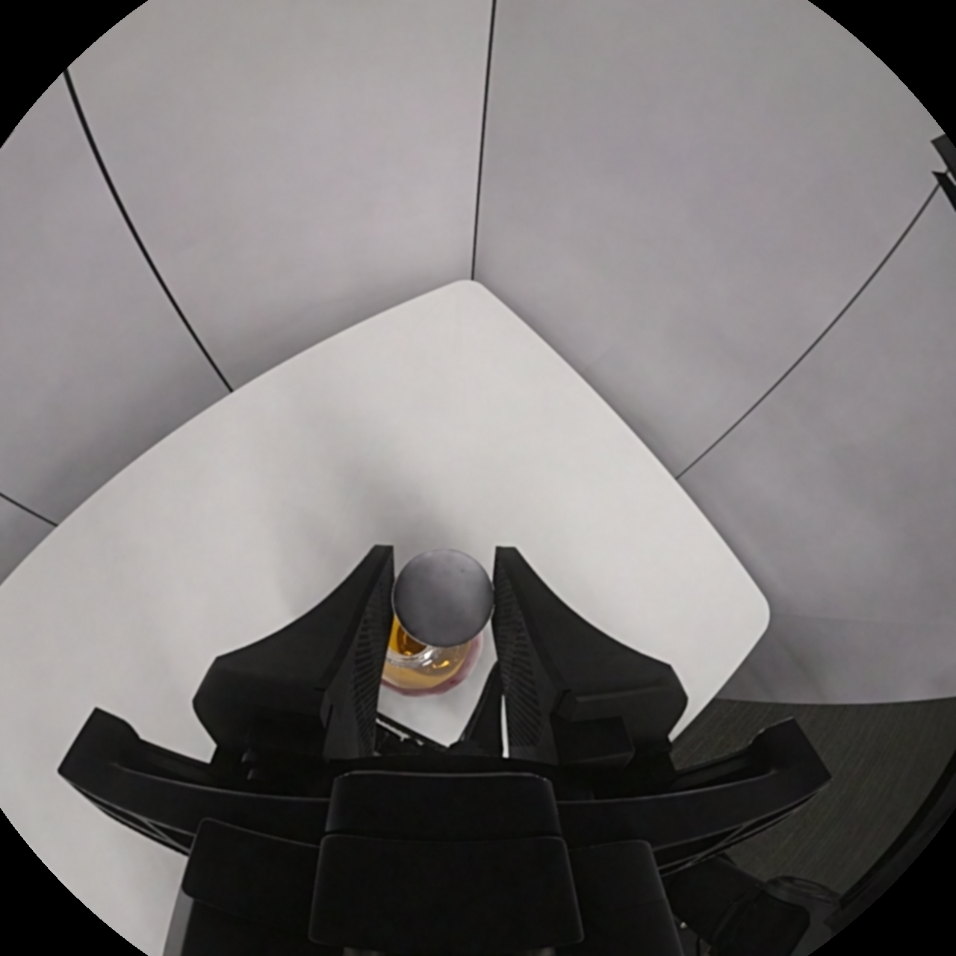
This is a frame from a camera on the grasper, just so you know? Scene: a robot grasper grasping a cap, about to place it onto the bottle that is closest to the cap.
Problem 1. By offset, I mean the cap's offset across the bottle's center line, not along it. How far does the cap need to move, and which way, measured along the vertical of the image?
8 mm toward the bottom
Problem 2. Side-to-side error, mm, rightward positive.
15 mm
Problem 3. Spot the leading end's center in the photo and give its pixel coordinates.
(444, 601)
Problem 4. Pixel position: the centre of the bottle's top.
(403, 626)
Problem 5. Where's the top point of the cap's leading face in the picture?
(445, 556)
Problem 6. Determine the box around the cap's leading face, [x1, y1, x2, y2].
[397, 556, 491, 648]
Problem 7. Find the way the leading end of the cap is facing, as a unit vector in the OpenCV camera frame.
[-0.05, 0.41, 0.91]
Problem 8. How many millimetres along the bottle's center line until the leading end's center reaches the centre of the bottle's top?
Can't tell exactly from nearly end-on: roughly 4 to 19 mm. A look from the side would help.
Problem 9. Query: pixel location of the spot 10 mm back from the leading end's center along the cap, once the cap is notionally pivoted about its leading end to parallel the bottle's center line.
(443, 597)
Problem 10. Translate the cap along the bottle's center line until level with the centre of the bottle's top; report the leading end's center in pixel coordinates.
(445, 606)
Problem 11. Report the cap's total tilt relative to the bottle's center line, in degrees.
0.5°
